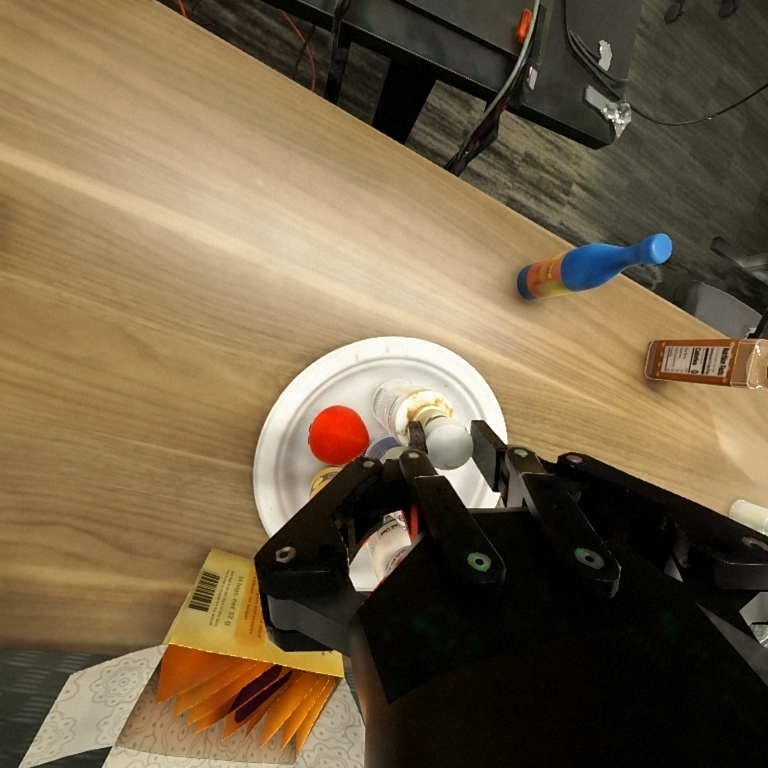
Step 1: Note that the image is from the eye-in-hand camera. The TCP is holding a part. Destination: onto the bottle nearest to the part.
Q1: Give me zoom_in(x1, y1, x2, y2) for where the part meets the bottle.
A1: zoom_in(390, 380, 490, 480)
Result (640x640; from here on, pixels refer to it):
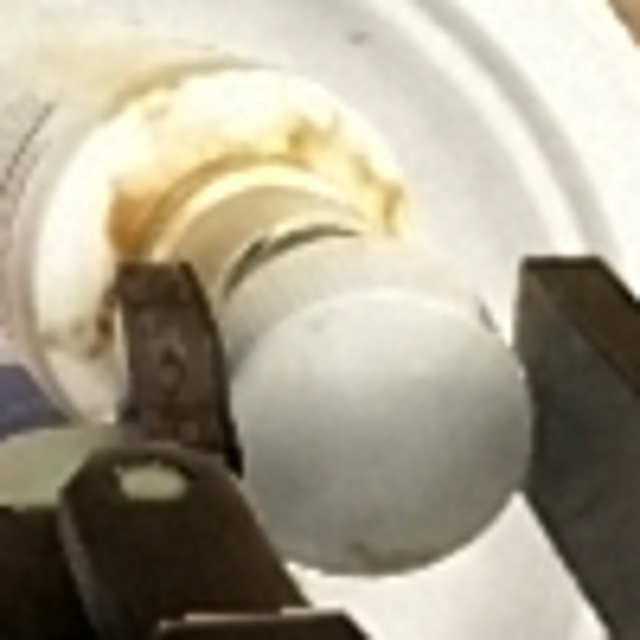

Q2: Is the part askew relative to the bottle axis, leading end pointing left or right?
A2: Right

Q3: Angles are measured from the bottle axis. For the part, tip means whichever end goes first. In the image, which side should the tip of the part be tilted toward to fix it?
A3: Left

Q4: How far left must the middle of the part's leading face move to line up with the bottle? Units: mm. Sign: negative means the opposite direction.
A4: 0.7

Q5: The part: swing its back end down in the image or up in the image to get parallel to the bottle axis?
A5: Up

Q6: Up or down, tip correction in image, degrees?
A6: Down 8°

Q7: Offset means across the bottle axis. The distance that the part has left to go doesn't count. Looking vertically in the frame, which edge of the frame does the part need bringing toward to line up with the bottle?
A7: The top edge

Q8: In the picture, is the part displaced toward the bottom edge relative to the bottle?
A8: Yes

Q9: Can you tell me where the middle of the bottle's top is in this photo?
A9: (316, 329)

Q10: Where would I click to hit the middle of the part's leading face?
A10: (348, 378)

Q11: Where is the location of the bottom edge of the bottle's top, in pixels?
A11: (313, 445)

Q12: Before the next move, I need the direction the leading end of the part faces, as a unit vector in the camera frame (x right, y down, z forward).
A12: [-0.02, -0.27, 0.96]

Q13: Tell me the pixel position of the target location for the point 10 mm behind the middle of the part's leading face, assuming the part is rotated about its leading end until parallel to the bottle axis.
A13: (401, 415)

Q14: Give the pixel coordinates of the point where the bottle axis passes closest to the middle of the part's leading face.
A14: (342, 347)

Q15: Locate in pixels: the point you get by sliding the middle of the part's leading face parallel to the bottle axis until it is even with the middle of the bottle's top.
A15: (322, 360)
